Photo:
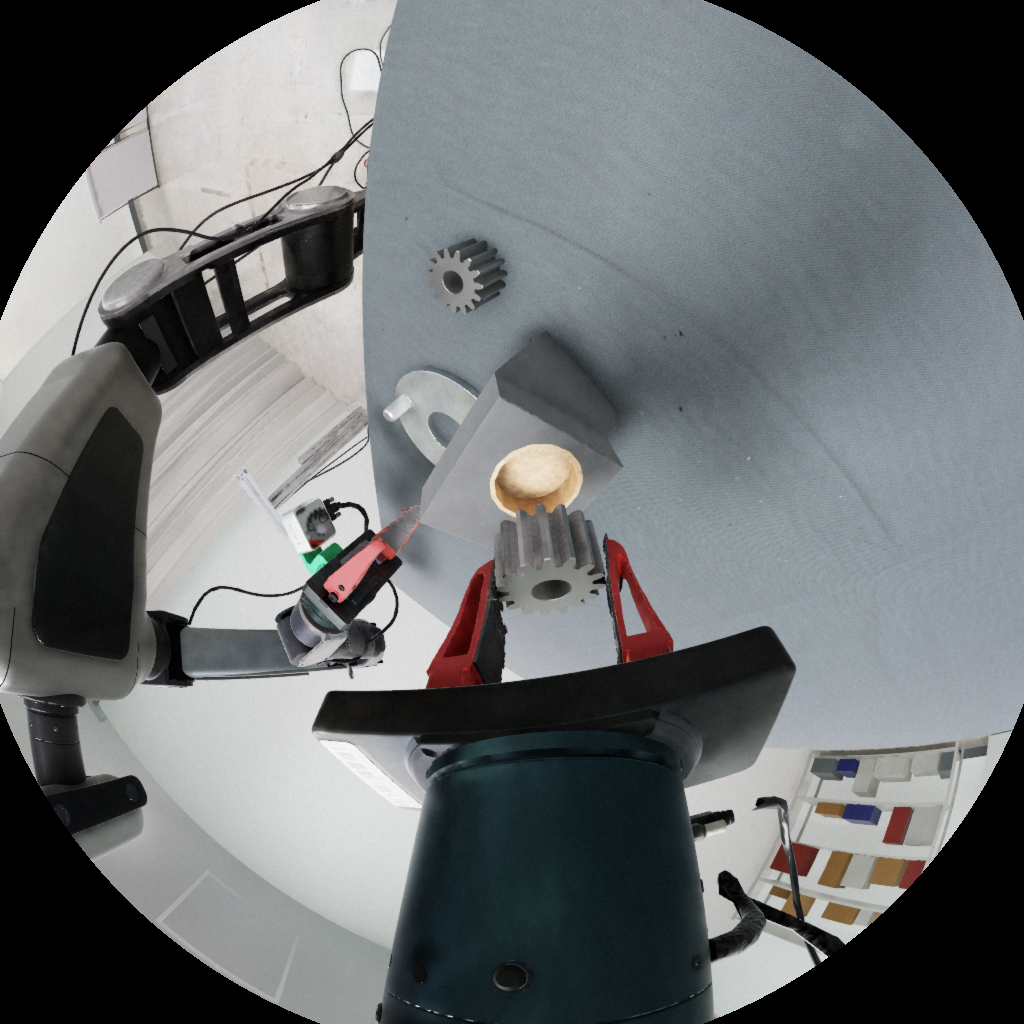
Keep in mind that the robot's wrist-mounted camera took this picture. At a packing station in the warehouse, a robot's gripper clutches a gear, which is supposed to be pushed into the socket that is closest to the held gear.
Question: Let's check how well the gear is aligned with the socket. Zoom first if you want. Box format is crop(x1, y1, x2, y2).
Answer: crop(400, 370, 660, 630)
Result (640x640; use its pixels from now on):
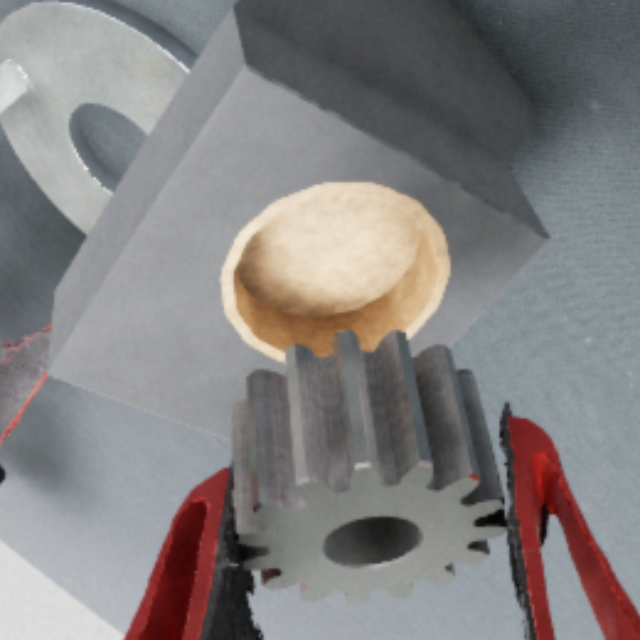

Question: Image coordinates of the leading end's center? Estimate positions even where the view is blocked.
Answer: [355, 413]

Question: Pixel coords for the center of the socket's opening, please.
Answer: [337, 281]

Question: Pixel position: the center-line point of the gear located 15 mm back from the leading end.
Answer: [365, 486]

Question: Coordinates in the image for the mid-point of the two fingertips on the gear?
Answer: [365, 467]

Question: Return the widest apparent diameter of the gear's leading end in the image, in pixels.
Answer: 247

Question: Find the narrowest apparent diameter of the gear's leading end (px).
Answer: 154

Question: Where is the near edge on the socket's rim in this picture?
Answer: [315, 196]

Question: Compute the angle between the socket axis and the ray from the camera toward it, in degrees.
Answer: 39

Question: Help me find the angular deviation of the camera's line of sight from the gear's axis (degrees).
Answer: 52

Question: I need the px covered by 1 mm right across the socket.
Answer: 4.7

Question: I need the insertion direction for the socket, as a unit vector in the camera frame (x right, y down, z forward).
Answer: [-0.12, -0.66, 0.74]

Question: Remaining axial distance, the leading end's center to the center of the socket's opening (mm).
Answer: 45.3 mm

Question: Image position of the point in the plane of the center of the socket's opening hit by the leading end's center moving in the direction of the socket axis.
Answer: [315, 256]

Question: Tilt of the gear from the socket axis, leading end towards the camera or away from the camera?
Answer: towards

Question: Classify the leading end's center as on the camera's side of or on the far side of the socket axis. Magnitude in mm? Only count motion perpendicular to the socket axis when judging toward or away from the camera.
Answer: 7.8 mm to the camera's side

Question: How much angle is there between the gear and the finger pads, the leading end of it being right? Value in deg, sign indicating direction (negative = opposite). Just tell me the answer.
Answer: 0

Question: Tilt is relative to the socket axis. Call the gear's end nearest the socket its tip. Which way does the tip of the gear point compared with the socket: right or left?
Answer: Right

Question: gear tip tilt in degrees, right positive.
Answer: 5
